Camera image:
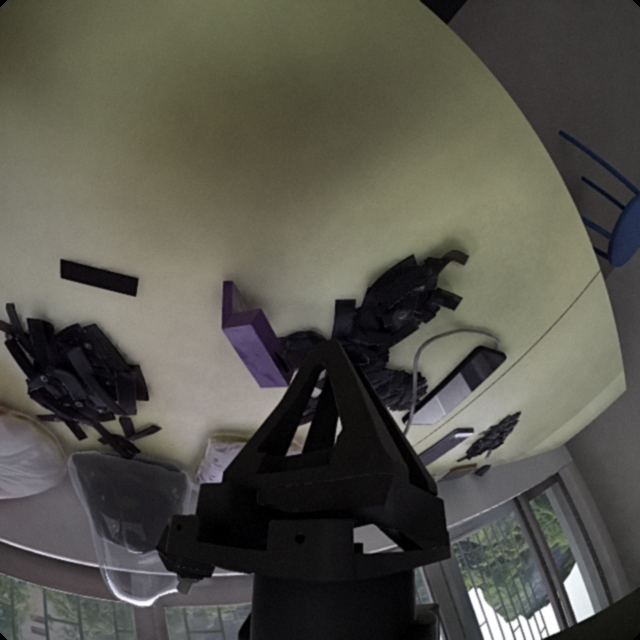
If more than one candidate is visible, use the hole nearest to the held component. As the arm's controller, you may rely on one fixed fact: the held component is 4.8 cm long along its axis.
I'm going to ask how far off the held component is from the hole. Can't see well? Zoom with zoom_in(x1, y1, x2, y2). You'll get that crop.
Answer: zoom_in(230, 270, 380, 420)
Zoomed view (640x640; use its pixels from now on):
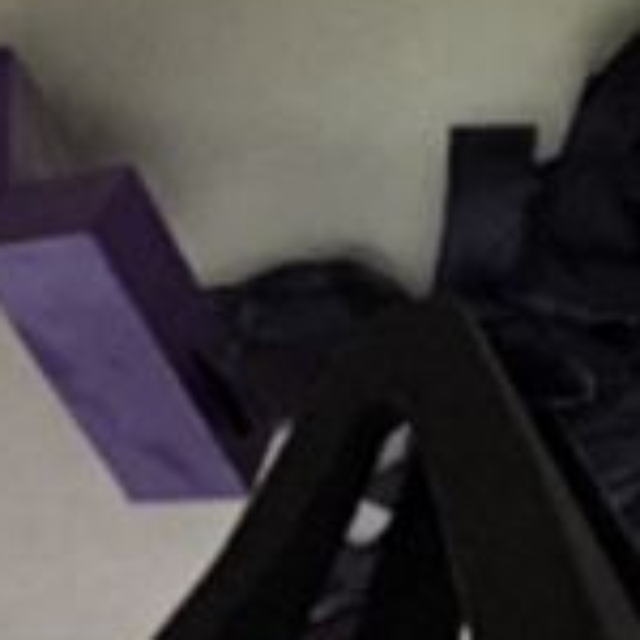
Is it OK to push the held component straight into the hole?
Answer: Not yet. Tilt the held component's back end 10° away from the camera, pivoting on its leading end. Then push it straight in.
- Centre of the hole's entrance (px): (222, 390)
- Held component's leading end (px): (243, 388)
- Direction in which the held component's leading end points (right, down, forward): [-0.83, 0.14, 0.55]
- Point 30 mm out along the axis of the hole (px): (432, 372)
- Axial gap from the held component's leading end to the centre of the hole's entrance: 3 mm
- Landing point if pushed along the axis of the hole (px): (224, 390)
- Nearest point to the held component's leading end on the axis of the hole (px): (241, 389)
